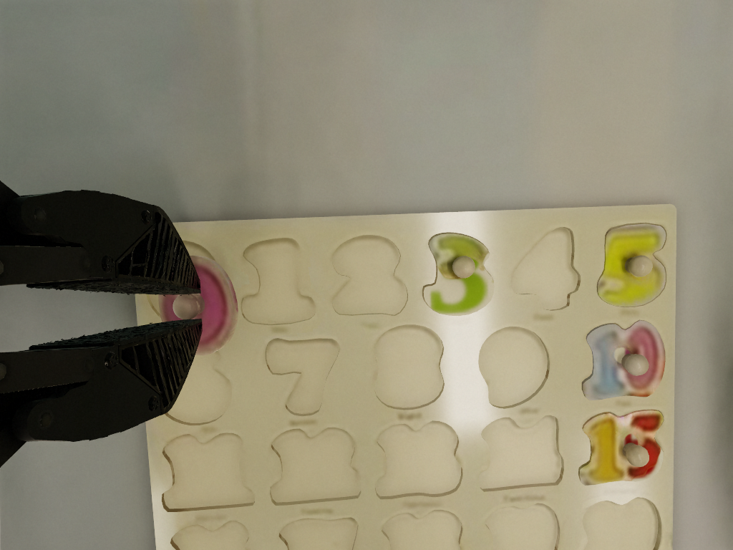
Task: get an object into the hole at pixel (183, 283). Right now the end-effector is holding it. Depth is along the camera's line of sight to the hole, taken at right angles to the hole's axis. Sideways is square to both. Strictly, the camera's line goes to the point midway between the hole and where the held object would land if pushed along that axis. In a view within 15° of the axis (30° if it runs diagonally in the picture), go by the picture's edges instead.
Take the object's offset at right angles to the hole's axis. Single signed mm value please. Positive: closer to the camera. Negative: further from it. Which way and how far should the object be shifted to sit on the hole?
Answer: -15.8
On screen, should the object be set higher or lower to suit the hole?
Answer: higher
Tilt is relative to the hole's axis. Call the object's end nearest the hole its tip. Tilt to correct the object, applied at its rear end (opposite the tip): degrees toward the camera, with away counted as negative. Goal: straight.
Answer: 18°
